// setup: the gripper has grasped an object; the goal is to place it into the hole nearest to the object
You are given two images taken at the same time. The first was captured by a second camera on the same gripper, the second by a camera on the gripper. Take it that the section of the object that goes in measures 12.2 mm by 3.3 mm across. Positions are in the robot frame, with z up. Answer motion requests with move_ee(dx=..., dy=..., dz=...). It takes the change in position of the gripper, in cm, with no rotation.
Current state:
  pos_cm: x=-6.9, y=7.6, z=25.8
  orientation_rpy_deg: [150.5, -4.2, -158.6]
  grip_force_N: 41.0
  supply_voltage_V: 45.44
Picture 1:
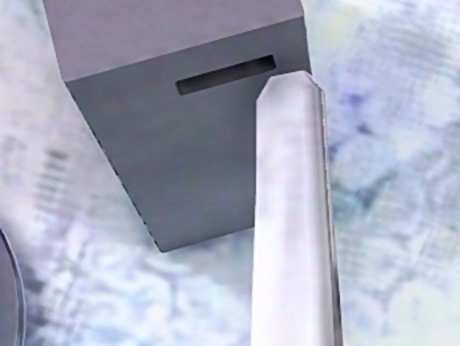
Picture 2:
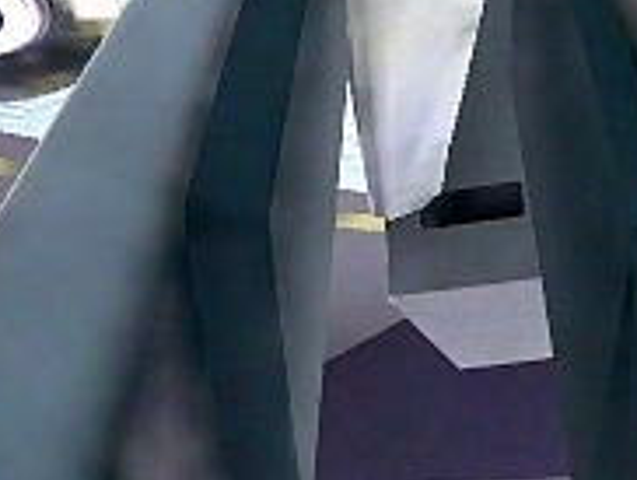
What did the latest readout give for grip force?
41.0 N
